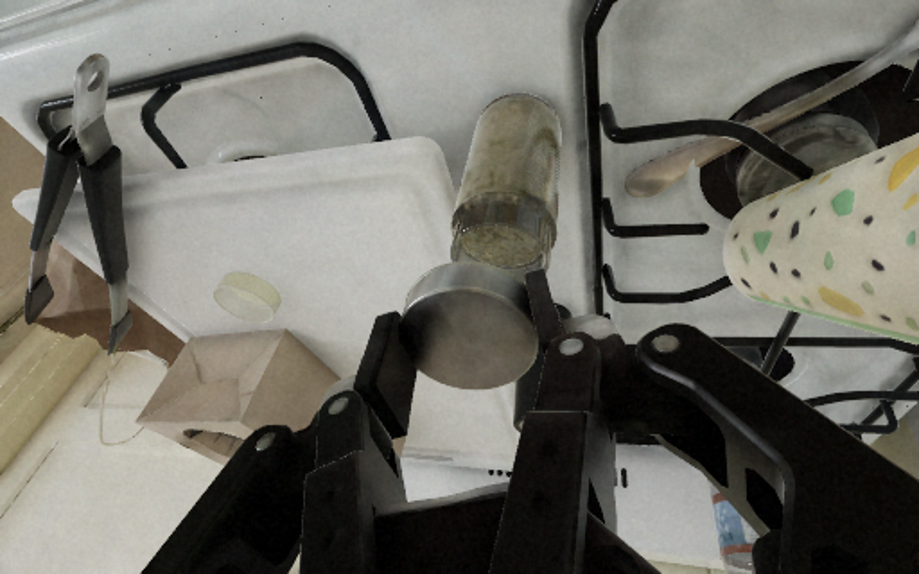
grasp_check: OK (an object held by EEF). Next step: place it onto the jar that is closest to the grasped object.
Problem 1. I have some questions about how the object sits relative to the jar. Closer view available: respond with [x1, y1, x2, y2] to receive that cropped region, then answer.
[410, 160, 690, 440]
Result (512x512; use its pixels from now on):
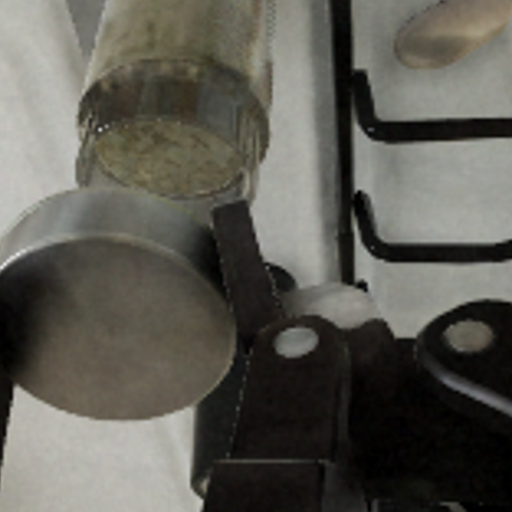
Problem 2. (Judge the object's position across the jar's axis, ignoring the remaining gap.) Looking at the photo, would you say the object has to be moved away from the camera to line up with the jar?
Yes
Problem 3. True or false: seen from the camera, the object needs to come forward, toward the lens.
False
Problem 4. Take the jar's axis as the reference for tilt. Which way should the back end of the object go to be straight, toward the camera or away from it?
Away from the camera, by 14°.
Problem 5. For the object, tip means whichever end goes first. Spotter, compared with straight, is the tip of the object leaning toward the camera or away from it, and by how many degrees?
Away from the camera, 14°
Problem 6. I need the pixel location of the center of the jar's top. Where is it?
[164, 183]
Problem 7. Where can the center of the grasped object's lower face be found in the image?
[114, 286]
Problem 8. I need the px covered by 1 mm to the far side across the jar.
3.2
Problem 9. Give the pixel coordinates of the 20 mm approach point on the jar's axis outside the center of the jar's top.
[153, 258]
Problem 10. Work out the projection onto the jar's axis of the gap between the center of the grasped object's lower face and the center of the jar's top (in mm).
30.2
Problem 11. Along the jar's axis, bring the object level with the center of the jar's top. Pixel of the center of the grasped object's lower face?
[135, 168]
